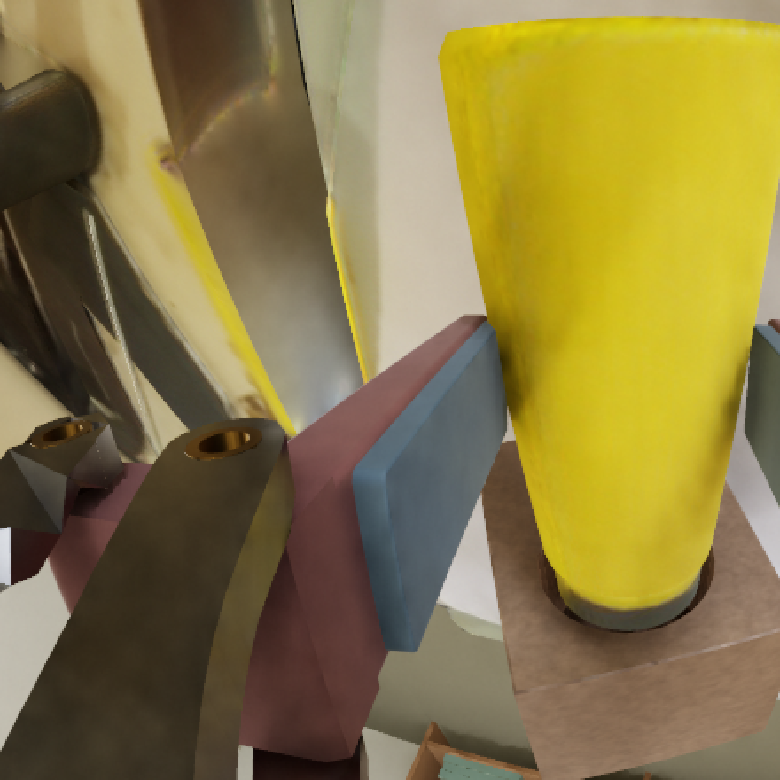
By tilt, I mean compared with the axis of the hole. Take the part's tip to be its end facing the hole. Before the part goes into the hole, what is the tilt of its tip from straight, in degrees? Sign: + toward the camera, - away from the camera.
+5°

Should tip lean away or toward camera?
away

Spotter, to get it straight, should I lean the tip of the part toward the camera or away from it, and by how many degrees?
Away from the camera, 5°

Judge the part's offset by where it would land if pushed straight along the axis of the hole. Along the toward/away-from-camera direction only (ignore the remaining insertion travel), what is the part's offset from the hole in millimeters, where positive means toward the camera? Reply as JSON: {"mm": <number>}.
{"mm": 13.6}

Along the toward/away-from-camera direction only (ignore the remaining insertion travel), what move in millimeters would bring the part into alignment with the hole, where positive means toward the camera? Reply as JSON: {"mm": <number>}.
{"mm": -13.6}
